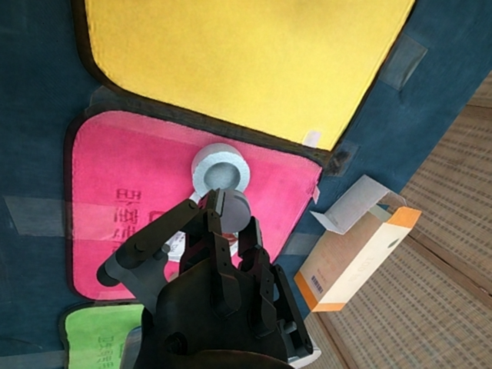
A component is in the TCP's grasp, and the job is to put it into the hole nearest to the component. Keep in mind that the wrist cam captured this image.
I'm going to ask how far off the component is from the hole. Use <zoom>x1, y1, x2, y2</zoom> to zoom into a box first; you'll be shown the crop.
<zoom>170, 150, 280, 260</zoom>
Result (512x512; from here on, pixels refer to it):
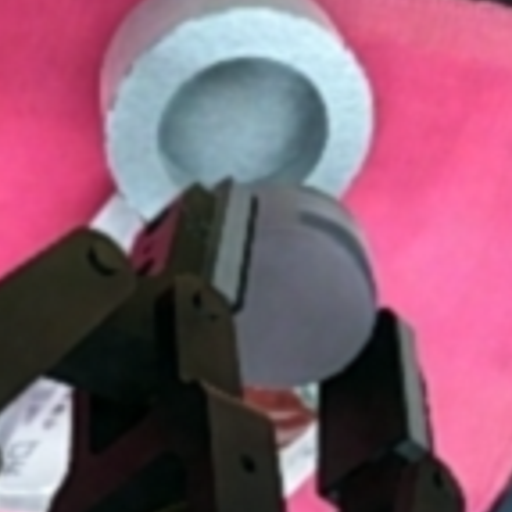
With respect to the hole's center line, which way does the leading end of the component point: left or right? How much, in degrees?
Right, 8°
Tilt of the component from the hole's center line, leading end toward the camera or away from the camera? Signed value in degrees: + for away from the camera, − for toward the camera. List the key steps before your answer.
Leading end at (278, 262)
20 mm back along its center line: (282, 314)
If it were straight, that would be at (299, 321)
The difference has a component of 11.4 px toward the camera
At about 3.82 px/mm, that's 11.4 / 3.82 = 3.0 mm
Its back end leans asin(3.0 / 20) = 9° that way, so its leading end points away from the camera
=> 9
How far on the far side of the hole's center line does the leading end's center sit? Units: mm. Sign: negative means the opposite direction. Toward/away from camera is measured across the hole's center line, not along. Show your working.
Leading end at (278, 262), hole at (245, 136)
Gap along the axis ≈ 30.5 mm
Pushed straight in, it lands at (252, 189)
Its miss has a component of 52.4 px away from the camera
Scale that way ≈ 3.56 px/mm
Offset = 52.4 / 3.56 = 14.7 mm
=> 14.7
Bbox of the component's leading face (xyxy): [186, 180, 368, 338]
